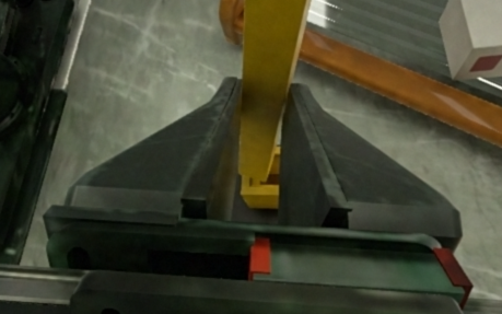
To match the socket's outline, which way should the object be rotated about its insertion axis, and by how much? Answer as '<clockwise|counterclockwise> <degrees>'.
counterclockwise 15

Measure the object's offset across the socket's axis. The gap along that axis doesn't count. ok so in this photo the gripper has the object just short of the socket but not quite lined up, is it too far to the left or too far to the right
too far to the left

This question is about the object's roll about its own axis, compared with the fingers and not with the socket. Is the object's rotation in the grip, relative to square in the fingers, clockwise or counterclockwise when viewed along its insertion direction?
Clockwise

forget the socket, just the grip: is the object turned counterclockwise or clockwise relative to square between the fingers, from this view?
clockwise

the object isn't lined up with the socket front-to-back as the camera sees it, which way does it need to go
forward, toward the camera

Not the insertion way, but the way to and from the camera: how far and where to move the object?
2.1 mm closer to the camera

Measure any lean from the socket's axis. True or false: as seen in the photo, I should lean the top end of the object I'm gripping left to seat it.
True
